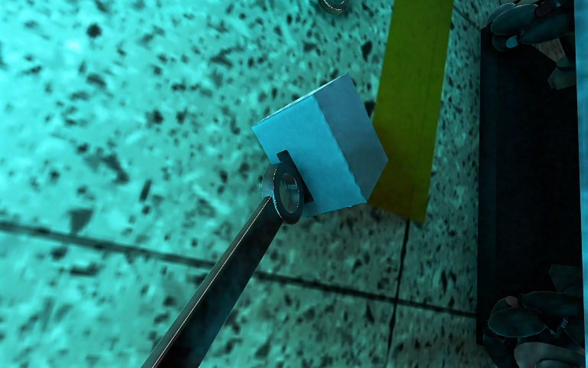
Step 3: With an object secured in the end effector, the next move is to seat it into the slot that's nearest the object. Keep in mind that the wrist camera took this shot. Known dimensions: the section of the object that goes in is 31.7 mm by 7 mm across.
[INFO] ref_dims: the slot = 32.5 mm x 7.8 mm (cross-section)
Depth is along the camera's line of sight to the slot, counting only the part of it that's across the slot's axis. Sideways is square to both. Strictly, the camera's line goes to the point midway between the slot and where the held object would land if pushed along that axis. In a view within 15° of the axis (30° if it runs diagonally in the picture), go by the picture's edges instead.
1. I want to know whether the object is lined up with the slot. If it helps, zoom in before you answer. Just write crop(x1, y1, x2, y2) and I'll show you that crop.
crop(90, 110, 340, 360)
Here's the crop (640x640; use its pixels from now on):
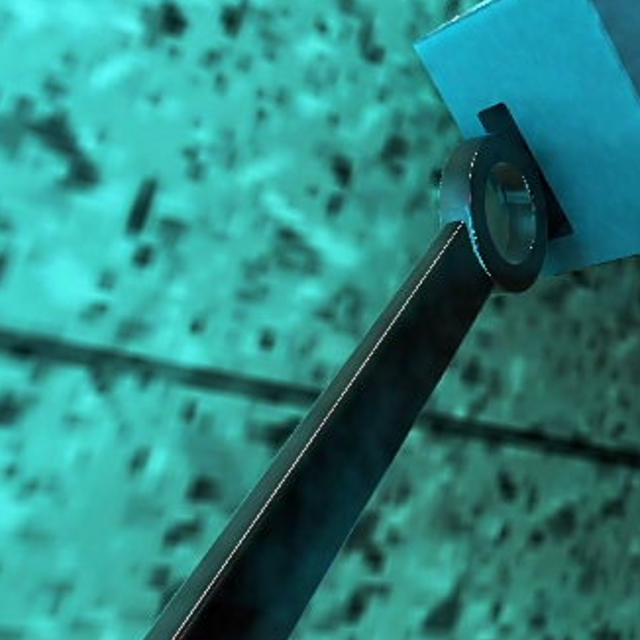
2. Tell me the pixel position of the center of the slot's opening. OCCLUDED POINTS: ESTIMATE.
(526, 173)
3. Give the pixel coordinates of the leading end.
(523, 173)
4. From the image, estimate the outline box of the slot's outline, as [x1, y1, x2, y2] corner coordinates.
[475, 101, 575, 241]
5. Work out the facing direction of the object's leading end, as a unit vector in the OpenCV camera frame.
[0.33, -0.52, 0.79]
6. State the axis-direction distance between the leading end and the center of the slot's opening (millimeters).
1.0 mm
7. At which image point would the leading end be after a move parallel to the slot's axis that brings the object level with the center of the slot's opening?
(525, 171)
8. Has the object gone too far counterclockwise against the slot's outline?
No
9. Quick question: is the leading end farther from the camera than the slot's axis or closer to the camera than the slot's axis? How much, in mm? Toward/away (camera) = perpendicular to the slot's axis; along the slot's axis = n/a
closer, 0.3 mm
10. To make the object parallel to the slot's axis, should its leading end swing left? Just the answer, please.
no
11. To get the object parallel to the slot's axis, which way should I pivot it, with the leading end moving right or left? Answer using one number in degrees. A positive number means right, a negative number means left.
7
